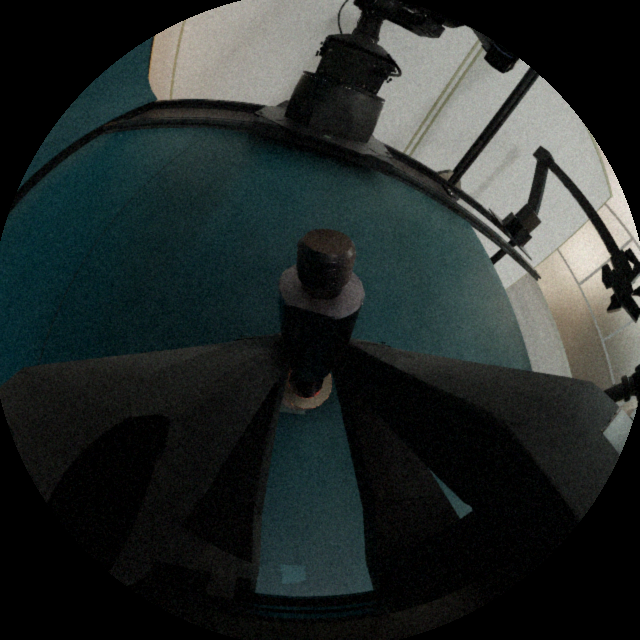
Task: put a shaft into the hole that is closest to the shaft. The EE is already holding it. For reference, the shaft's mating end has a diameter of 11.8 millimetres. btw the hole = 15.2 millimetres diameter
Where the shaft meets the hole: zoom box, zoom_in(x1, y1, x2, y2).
zoom_in(260, 300, 400, 440)
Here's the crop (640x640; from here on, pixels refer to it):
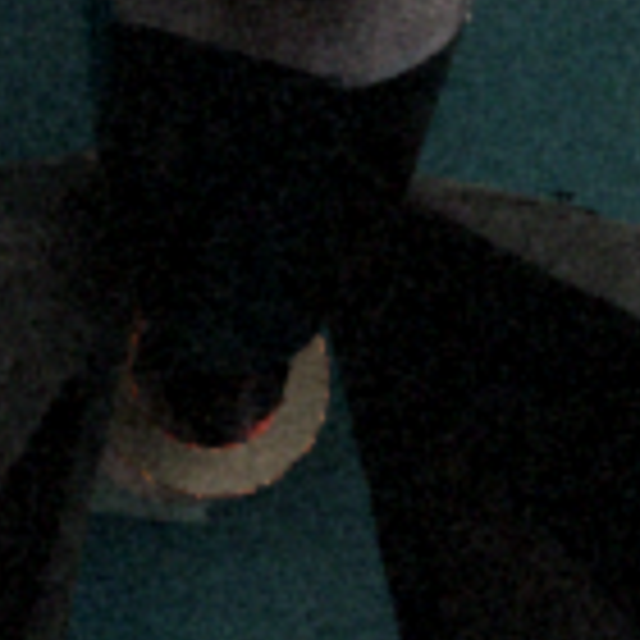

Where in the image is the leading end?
(222, 382)

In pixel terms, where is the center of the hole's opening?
(209, 370)

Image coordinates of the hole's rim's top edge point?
(211, 295)

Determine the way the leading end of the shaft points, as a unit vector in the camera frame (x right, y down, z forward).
[-0.10, 0.63, 0.77]

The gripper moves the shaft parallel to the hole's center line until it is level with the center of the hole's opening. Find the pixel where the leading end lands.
(208, 391)

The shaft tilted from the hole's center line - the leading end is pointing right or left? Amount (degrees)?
13° right

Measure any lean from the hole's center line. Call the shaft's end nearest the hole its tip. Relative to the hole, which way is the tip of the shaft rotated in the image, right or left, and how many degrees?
Right, 13 degrees

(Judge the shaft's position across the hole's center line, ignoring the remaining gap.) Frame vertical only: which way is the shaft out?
Toward the bottom

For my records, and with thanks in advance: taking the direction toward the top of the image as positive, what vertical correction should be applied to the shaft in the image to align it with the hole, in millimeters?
+2.2 mm

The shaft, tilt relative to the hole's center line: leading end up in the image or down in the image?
down
